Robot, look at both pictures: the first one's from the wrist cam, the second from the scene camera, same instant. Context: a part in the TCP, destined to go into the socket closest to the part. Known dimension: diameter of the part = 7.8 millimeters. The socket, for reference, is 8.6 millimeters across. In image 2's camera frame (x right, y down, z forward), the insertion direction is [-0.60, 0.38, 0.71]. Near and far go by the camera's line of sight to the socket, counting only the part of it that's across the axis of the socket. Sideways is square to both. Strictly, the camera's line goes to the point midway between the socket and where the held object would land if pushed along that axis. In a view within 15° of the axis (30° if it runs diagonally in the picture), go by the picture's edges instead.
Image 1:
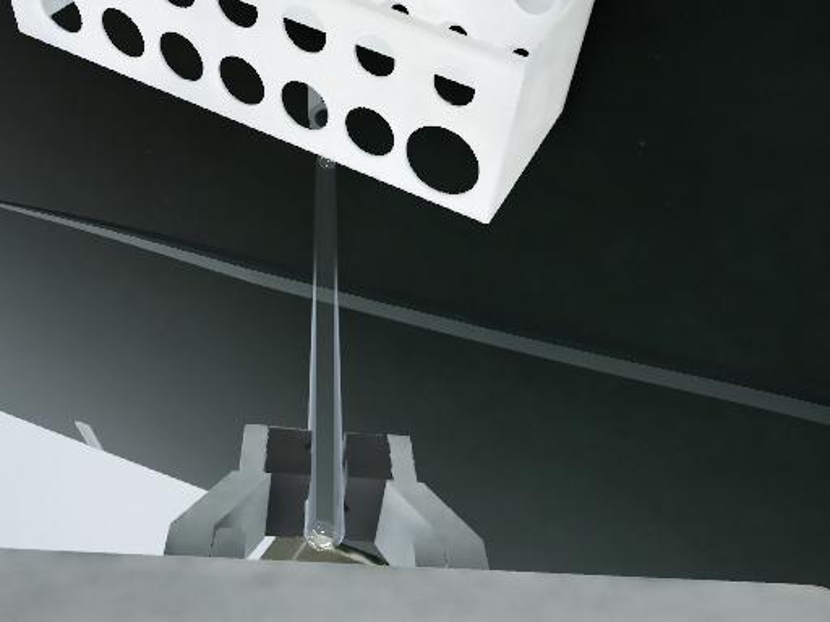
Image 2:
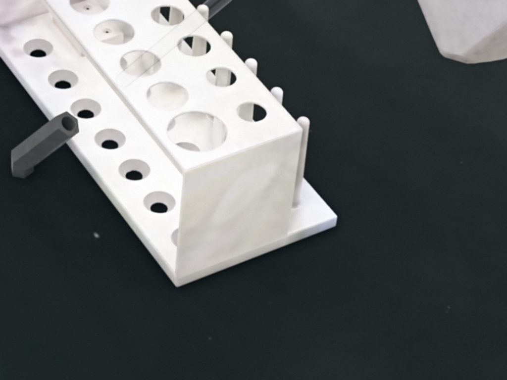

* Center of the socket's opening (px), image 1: [324, 118]
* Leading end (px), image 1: [325, 159]
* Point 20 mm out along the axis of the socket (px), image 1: [325, 133]
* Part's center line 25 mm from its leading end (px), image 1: [325, 184]
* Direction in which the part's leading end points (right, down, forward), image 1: [-0.09, -0.53, 0.84]
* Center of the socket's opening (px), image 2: [68, 123]
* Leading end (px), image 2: [120, 82]
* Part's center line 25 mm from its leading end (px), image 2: [145, 61]
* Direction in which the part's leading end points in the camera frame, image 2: [-0.57, 0.39, 0.72]
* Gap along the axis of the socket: 51.1 mm
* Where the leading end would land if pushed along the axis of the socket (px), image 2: [68, 122]
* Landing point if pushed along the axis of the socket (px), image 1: [323, 118]
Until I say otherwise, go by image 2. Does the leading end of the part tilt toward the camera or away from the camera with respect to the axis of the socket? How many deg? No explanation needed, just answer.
Away, 1°
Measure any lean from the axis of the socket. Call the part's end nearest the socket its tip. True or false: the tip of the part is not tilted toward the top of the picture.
True
